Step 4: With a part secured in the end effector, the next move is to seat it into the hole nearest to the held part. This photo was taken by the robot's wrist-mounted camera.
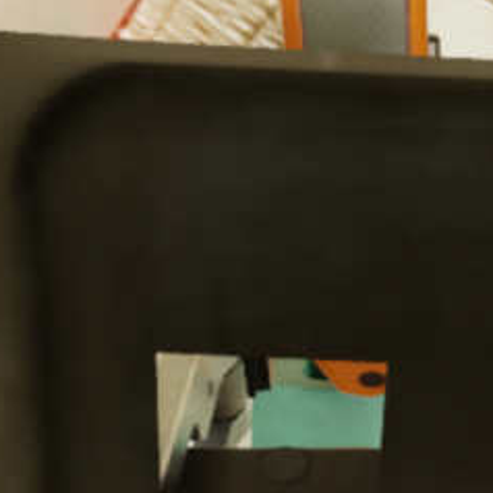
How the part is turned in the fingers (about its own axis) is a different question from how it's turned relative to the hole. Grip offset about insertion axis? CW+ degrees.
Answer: +4°
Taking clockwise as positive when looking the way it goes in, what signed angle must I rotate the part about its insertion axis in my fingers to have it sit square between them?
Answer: -4°
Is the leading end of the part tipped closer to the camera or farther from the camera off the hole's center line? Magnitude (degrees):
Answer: farther, 11°
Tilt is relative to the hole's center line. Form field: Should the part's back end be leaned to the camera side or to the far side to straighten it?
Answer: The back end should be leaned 11° to the far side.
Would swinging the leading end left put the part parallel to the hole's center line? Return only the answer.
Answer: yes
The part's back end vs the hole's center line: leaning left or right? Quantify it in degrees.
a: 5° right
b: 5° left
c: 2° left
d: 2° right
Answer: b
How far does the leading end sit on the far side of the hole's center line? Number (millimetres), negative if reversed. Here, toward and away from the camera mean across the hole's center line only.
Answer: -19.5
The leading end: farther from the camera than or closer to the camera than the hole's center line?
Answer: closer
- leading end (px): [366, 384]
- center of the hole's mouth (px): [366, 369]
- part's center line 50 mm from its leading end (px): [359, 215]
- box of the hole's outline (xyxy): [302, 350, 428, 389]
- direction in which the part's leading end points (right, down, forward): [0.06, 0.87, 0.50]
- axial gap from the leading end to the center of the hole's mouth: 4.0 mm
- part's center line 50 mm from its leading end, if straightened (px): [379, 205]
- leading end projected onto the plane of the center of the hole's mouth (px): [365, 397]
